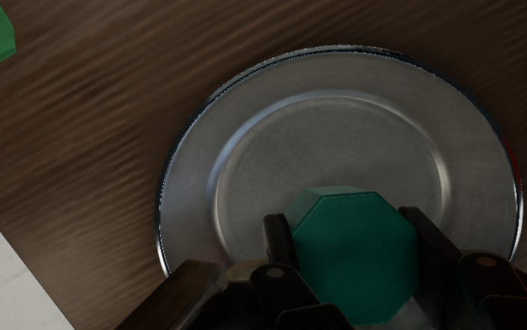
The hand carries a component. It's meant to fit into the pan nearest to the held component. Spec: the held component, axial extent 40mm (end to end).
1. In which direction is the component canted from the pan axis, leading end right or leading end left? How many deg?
left, 8 degrees
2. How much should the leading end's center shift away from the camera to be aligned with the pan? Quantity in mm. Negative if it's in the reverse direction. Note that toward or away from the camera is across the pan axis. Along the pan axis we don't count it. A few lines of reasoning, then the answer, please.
Leading end at (330, 238), pan at (334, 228)
Gap along the axis ≈ 8.9 mm
Pushed straight in, it lands at (327, 227)
Its miss has a component of 2.7 px closer to the camera
Scale that way ≈ 2.43 px/mm
Offset = 2.7 / 2.43 = 1.1 mm
Answer: 1.1
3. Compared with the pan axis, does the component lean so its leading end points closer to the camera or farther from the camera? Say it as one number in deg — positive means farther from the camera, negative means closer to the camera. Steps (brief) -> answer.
Leading end at (330, 238)
30 mm back along its center line: (348, 253)
If it were straight, that would be at (341, 283)
The difference has a component of 25.7 px closer to the camera
At about 2.93 px/mm, that's 25.7 / 2.93 = 8.8 mm
Its tail end leans asin(8.8 / 30) = 17° that way, so its leading end points farther from the camera
Answer: 17
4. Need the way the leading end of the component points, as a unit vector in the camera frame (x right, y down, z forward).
[-0.01, 0.02, 1.00]
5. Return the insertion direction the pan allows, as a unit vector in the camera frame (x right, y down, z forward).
[0.05, -0.30, 0.95]
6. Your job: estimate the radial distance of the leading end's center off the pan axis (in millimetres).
2.5 mm
